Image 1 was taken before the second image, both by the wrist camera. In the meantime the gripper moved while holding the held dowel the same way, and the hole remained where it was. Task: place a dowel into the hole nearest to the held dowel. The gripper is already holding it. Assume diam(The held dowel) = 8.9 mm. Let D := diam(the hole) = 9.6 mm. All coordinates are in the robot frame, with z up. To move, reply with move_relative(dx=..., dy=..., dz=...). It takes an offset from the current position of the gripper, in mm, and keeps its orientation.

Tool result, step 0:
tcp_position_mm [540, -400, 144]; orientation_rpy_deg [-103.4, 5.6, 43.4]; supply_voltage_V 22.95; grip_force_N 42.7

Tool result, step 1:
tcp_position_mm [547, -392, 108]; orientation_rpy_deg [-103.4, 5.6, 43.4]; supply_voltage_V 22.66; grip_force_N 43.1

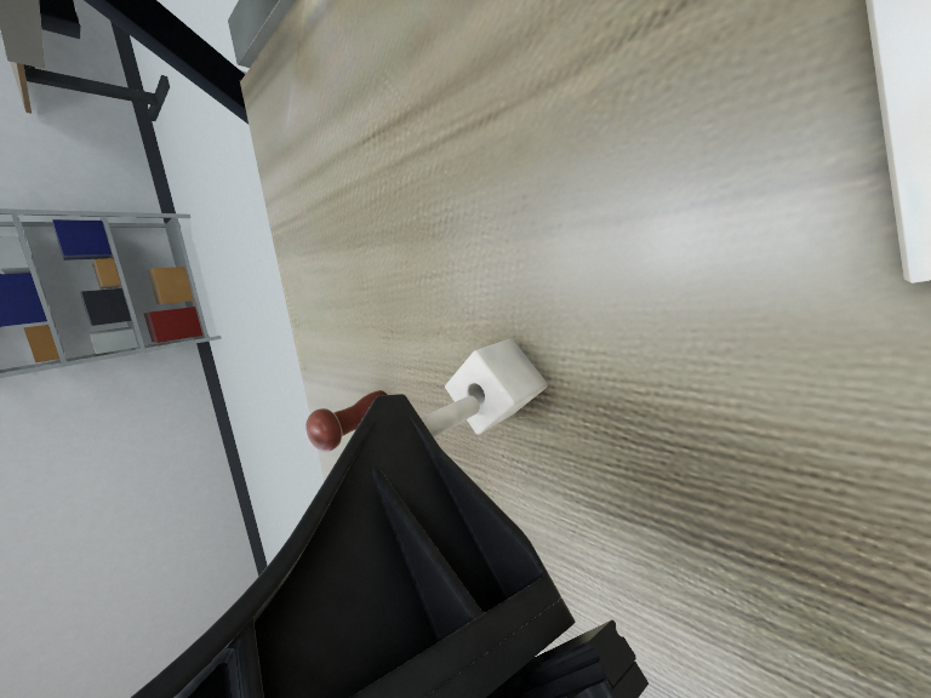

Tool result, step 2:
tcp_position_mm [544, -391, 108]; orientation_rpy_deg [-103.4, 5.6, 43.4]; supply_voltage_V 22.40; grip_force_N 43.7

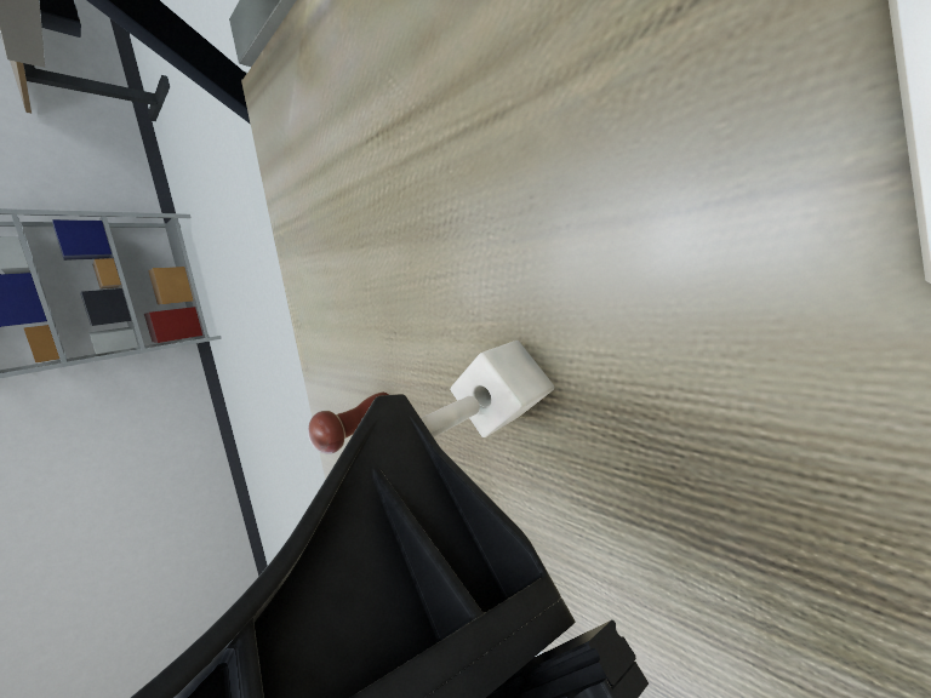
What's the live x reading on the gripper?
544
